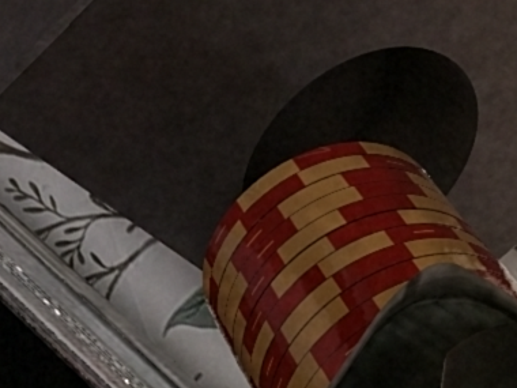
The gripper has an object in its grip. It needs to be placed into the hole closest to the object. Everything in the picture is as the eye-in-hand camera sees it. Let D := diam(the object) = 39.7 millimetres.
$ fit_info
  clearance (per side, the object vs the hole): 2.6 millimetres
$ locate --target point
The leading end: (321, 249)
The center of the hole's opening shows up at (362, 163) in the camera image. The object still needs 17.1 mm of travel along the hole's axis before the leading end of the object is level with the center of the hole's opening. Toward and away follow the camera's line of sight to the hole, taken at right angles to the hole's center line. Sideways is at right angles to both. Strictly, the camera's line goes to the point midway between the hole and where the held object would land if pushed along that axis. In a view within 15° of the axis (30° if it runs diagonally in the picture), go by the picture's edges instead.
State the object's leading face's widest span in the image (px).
256 px

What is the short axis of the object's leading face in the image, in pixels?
176 px

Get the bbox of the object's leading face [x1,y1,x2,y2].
[201, 141, 436, 346]

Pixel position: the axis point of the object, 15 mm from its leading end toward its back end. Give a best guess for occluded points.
(363, 311)

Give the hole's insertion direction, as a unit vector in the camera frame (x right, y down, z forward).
[-0.41, -0.64, 0.65]

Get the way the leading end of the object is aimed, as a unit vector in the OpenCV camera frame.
[-0.35, -0.62, 0.70]

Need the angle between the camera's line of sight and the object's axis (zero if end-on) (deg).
46 deg

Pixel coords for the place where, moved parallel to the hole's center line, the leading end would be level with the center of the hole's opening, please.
(274, 185)

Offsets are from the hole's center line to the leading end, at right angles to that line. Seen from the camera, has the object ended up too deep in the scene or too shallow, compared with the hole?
Too shallow

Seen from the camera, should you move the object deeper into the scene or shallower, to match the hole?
Deeper

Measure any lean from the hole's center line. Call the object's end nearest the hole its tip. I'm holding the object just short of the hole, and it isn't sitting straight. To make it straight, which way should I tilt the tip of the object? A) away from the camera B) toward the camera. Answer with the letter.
B

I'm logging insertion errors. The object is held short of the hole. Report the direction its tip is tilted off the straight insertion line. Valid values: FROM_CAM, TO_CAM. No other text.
FROM_CAM

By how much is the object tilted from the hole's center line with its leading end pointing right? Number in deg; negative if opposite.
1

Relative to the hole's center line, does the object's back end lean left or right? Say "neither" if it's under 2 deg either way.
neither
